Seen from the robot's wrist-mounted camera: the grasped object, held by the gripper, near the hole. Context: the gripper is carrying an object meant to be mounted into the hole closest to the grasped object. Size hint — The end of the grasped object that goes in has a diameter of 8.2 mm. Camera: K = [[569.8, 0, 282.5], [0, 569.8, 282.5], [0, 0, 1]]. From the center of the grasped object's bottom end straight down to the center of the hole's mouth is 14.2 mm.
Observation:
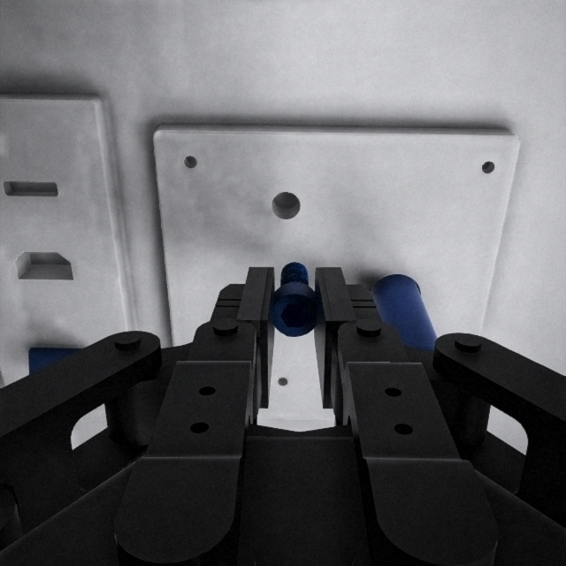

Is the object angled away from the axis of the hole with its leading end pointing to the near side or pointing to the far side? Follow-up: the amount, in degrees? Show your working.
If it were straight, the object would be seen about 27° from end-on
It's seen about 23° from end-on
Its back end leans 27 - 23 = 4° to the near side, so its leading end points to the far side
Final answer: far side, 4°

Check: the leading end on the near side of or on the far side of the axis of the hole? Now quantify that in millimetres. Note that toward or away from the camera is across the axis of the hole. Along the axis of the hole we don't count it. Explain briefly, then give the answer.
Leading end at x=294, y=274, hole at x=285, y=205
Gap along the axis ≈ 14.2 mm
Pushed straight in, it lands at x=294, y=254
Its miss has a component of 48.4 px to the far side
Scale that way ≈ 2.87 px/mm
Offset = 48.4 / 2.87 = 16.9 mm
Final answer: far side, 16.9 mm

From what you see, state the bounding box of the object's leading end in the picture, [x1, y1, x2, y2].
[280, 261, 308, 286]

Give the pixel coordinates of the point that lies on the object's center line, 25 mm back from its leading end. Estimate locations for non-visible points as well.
x=294, y=310

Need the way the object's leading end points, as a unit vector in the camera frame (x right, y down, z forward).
[0.01, -0.40, 0.92]

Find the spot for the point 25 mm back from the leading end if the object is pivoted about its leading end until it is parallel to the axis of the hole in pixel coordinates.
x=294, y=317
